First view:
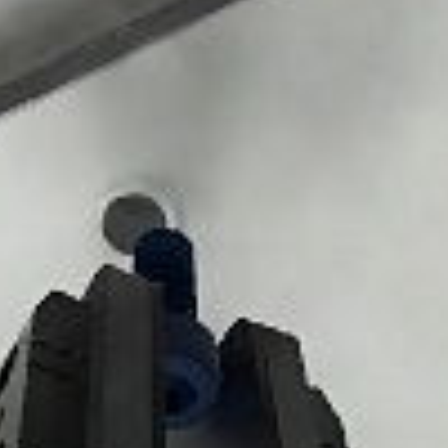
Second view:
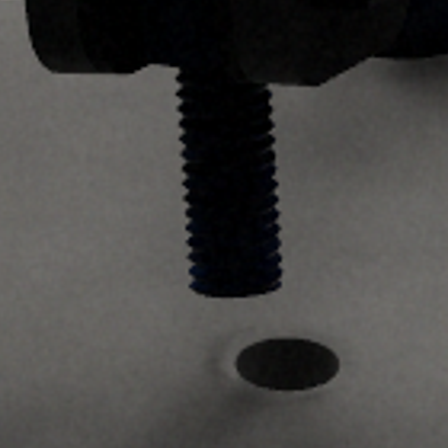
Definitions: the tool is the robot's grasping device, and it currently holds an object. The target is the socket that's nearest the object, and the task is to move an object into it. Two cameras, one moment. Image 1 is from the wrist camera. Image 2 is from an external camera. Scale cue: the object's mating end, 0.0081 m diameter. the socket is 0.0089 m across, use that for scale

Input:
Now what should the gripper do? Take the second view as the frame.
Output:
Swing the object's rear end 4° right and 15° towards the camera, pivoting on its leading end. Move the object 5 mm right and 1 mm towards the camera. Then push it straight in.
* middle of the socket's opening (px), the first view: [134, 225]
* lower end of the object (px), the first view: [163, 249]
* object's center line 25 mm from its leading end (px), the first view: [165, 377]
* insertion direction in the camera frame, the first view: [0.08, -0.14, 0.99]
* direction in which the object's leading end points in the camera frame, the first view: [0.00, -0.39, 0.92]
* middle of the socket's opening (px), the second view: [287, 363]
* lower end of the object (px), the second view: [236, 287]
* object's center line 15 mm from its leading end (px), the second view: [225, 114]
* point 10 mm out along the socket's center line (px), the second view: [289, 261]
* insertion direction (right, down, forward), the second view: [0.01, 0.80, 0.60]
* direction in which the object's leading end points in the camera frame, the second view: [0.08, 0.92, 0.38]
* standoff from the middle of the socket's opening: 7 mm
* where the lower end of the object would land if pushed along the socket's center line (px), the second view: [236, 358]
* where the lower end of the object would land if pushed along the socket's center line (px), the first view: [167, 229]
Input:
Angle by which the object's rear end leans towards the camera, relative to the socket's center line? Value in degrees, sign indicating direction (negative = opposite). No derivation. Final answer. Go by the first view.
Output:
-14
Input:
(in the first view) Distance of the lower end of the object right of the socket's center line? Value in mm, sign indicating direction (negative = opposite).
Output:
5
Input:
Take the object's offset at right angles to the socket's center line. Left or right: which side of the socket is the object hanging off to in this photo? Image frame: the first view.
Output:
right
